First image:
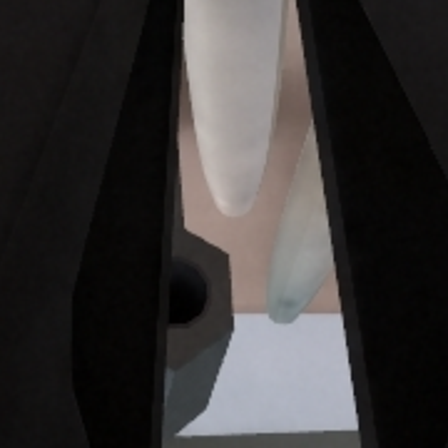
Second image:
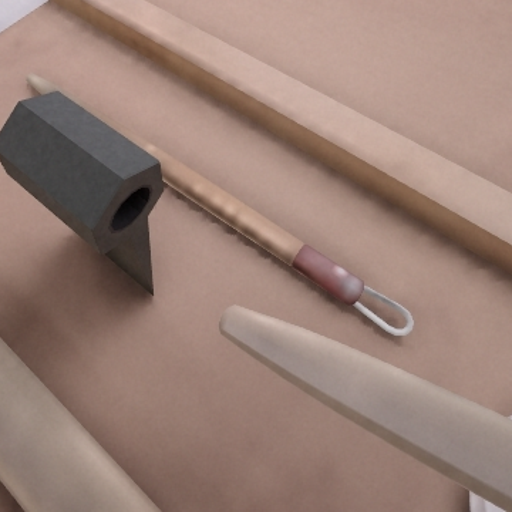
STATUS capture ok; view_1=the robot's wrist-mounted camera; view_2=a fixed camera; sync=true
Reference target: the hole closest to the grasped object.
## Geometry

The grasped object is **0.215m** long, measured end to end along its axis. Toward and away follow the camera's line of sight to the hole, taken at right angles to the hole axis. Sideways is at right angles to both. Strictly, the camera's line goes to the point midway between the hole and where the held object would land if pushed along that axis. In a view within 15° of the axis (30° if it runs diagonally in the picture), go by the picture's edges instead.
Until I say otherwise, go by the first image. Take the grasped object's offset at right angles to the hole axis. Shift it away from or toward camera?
Toward
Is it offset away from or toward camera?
Away
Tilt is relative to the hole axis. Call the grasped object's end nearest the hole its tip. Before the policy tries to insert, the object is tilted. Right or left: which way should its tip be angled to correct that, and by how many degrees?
Left, 8 degrees
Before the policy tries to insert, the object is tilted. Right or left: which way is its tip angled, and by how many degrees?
Right, 8 degrees
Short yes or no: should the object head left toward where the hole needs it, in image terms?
Yes
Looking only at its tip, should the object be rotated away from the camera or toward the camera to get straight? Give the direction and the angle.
Toward the camera, 10°
